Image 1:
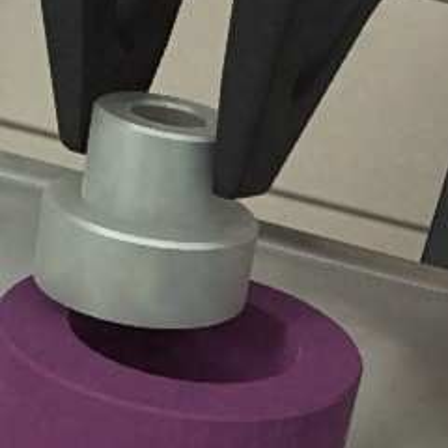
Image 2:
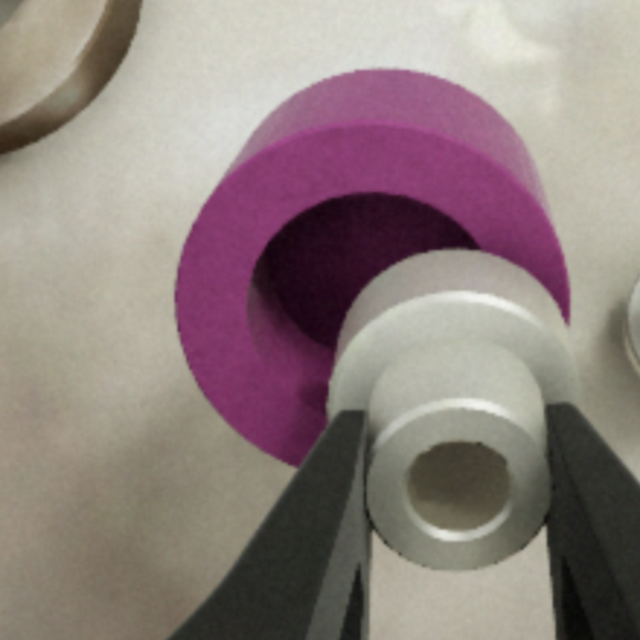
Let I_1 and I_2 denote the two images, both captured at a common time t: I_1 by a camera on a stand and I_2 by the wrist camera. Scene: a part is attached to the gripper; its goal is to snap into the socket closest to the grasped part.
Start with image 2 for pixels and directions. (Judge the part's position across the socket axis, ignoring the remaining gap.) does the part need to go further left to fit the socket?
yes
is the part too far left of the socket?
no
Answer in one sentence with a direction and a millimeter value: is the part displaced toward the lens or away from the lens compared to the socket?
It is displaced 4.7 mm away from the lens.
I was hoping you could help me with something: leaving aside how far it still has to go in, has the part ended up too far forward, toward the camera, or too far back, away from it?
back
